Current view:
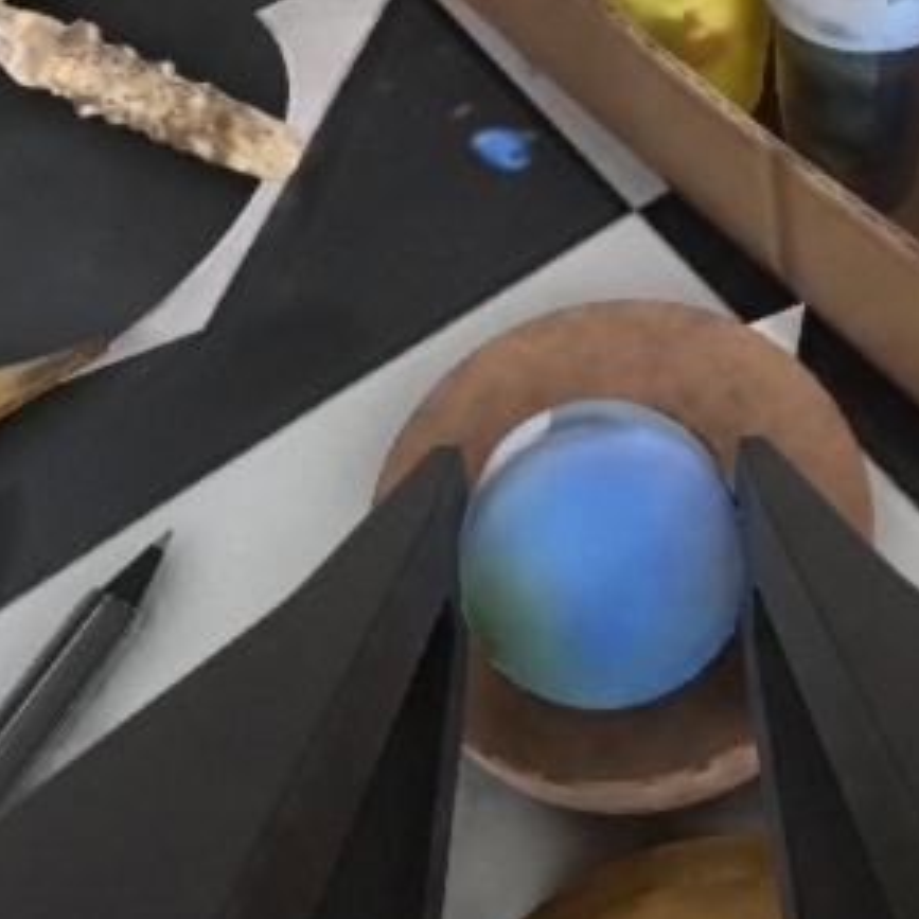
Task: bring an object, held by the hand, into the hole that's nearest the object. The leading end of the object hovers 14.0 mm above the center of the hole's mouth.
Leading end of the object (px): [600, 531]
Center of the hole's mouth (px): [614, 510]
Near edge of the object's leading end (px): [646, 653]
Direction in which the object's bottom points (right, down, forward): [-0.06, -0.05, 1.00]
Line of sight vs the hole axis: 24°
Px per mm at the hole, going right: 8.3
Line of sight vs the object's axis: 17°
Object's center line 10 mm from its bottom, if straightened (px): [586, 493]
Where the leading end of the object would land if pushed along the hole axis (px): [615, 576]
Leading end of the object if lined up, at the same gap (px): [599, 461]
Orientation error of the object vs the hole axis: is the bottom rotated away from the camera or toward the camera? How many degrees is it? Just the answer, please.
Away, 40°
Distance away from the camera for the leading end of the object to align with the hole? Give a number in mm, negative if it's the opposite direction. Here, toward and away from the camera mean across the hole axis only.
8
